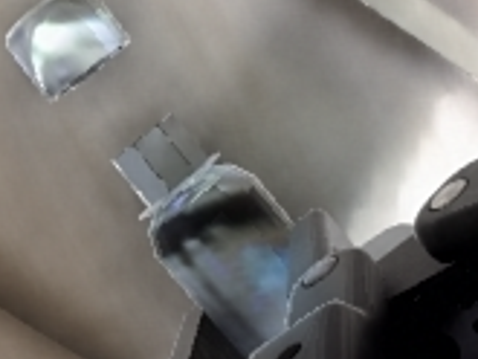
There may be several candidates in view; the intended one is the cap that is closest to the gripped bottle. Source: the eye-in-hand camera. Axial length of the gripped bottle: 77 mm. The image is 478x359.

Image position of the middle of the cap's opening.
[90, 71]
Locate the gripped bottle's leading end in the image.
[141, 137]
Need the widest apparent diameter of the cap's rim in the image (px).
88 px
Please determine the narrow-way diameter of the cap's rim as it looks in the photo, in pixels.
6 px
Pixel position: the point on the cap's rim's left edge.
[55, 98]
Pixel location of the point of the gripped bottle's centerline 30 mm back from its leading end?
[254, 273]
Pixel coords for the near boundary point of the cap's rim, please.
[88, 68]
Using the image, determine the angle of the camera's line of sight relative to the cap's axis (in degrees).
86 deg
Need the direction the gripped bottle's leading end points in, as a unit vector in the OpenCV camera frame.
[-0.62, -0.78, -0.06]
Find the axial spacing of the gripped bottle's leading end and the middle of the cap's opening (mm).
14.2 mm
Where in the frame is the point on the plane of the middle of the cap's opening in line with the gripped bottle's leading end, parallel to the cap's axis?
[89, 70]
